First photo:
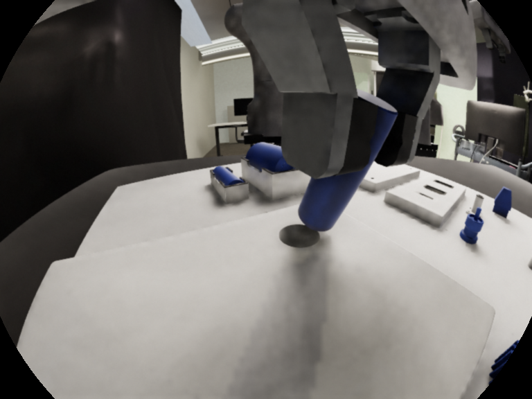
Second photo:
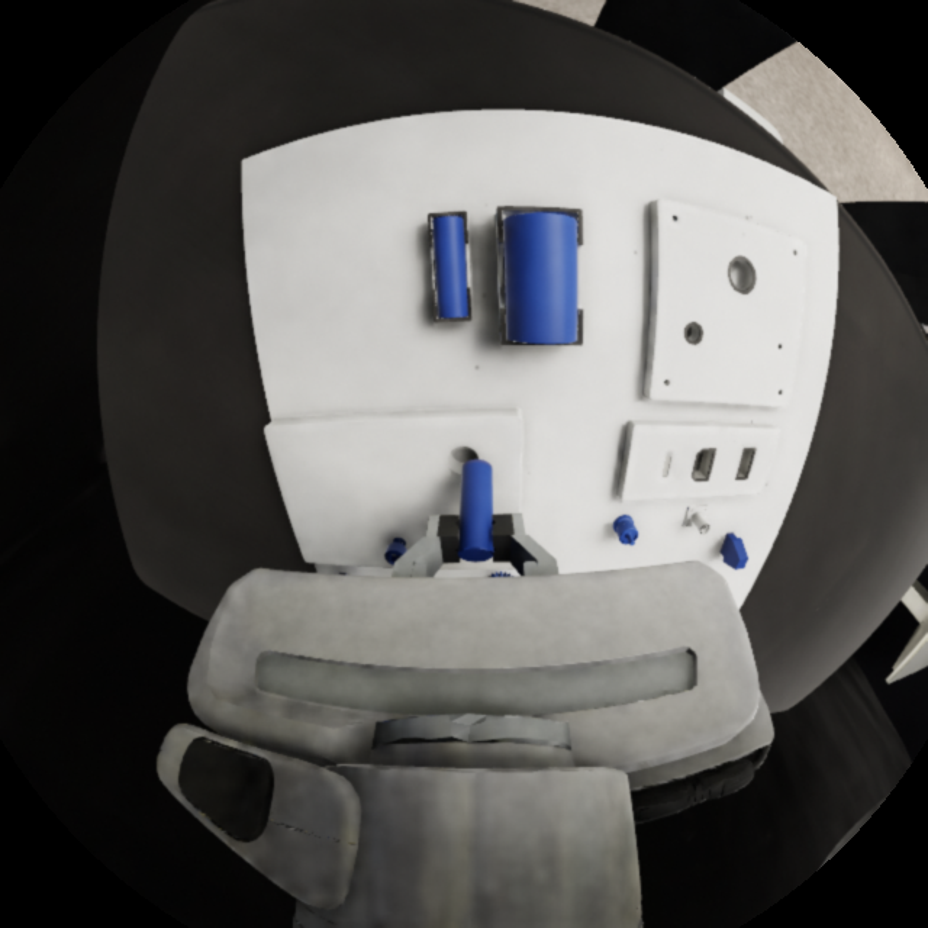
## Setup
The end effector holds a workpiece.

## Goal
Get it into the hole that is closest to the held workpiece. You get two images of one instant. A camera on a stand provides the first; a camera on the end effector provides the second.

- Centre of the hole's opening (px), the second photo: x=463, y=460
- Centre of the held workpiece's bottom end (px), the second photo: x=477, y=468

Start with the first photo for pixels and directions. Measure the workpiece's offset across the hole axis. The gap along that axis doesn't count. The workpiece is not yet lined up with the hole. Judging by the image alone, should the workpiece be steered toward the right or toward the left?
Toward the left

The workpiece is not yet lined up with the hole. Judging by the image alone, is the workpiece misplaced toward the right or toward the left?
Toward the right
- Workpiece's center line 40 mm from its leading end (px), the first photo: x=359, y=128
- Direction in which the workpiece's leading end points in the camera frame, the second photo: [0.03, -0.79, 0.61]
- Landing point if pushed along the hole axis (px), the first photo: x=315, y=230
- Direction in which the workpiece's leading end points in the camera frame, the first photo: [-0.16, 0.68, 0.72]
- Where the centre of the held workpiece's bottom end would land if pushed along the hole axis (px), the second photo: x=477, y=462
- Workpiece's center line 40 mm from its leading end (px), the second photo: x=476, y=536

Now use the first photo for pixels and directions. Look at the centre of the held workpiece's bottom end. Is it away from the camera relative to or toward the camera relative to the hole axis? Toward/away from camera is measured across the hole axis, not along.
Away
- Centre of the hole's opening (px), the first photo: x=299, y=234

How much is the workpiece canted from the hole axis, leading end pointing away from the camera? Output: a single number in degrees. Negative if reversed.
+19.8

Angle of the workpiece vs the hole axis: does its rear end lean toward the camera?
Yes
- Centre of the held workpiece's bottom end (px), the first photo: x=316, y=215
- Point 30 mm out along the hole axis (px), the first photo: x=302, y=162
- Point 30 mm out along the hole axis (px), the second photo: x=459, y=489
